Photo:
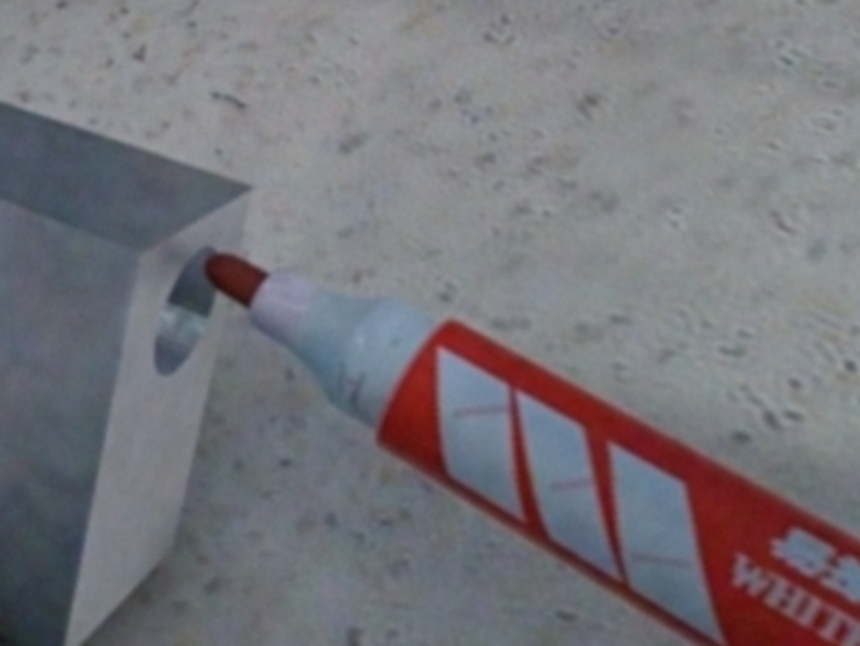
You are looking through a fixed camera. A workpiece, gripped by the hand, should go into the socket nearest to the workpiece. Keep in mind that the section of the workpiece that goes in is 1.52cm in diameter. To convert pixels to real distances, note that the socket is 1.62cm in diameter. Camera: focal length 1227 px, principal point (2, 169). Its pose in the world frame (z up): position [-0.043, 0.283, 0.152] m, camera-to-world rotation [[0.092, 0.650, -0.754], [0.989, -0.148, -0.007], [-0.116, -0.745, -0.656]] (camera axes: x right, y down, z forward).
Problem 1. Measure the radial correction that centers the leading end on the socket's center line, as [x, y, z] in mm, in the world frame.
[1.5, -1.2, -7.5]
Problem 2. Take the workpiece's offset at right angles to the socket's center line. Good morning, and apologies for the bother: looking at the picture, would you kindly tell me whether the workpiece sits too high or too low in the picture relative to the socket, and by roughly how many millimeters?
Too high, by 6 mm
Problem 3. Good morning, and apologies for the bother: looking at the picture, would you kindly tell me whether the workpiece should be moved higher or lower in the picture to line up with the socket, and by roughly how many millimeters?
Lower, by 6 mm
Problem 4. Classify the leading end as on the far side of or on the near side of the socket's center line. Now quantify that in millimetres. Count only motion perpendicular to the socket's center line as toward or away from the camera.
near side, 5 mm
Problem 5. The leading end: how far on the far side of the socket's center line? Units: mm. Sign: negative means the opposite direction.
-5
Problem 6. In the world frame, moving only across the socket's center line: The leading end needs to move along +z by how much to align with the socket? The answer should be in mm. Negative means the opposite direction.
-7
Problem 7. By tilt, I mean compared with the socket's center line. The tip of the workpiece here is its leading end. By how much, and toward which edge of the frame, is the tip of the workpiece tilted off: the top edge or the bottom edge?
9.2° toward the top edge
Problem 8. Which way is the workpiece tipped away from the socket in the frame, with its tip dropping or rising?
rising
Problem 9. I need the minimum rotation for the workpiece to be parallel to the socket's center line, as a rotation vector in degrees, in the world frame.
[2, -2, 10]
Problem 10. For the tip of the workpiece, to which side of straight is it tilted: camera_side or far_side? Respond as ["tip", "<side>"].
["tip", "far_side"]
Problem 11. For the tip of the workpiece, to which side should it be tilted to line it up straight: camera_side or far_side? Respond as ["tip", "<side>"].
["tip", "camera_side"]
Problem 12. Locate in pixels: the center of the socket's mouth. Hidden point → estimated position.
(187, 311)
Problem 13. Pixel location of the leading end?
(205, 260)
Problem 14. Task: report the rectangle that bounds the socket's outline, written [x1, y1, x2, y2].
[153, 246, 219, 376]
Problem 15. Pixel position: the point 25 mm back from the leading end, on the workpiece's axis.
(404, 376)
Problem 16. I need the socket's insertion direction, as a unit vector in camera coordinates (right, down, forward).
[-0.82, -0.30, 0.49]
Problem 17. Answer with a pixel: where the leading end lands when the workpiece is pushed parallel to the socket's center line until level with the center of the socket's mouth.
(194, 256)
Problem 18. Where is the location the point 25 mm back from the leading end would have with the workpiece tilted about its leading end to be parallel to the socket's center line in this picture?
(424, 342)
